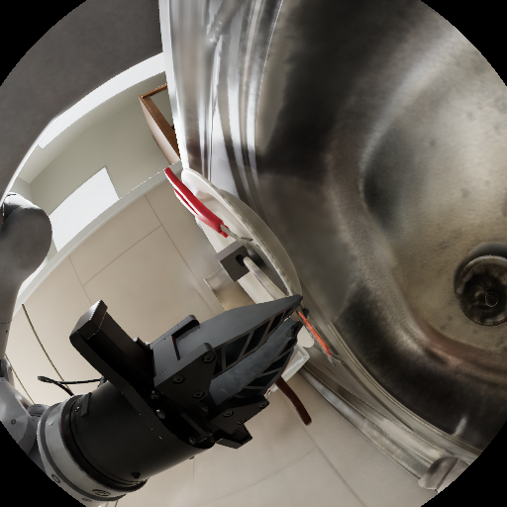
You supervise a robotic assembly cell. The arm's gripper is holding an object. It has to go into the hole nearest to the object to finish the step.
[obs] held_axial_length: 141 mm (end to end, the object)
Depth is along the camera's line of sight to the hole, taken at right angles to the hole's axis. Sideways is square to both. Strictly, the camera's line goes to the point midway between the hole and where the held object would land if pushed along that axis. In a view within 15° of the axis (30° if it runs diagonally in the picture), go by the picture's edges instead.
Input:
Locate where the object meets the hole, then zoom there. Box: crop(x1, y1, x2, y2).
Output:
crop(210, 210, 310, 310)
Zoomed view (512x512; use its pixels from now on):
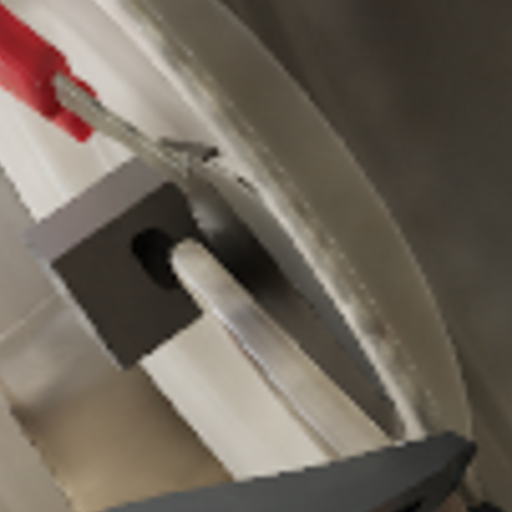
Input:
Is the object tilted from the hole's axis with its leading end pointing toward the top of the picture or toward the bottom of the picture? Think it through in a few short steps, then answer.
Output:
Leading end at x=194, y=267
50 mm back along its center line: x=282, y=370
If it were straight, that would be at x=298, y=326
The difference has a component of 45.9 px toward the bottom of the picture
At about 6.49 px/mm, that's 45.9 / 6.49 = 7.1 mm
Its rear end leans asin(7.1 / 50) = 8° that way, so its leading end points toward the top of the picture
Final answer: up
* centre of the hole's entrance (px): x=161, y=259
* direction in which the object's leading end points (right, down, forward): [-0.29, -0.28, 0.91]
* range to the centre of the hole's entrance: 22.8 cm
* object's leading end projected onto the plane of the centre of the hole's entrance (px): x=166, y=251
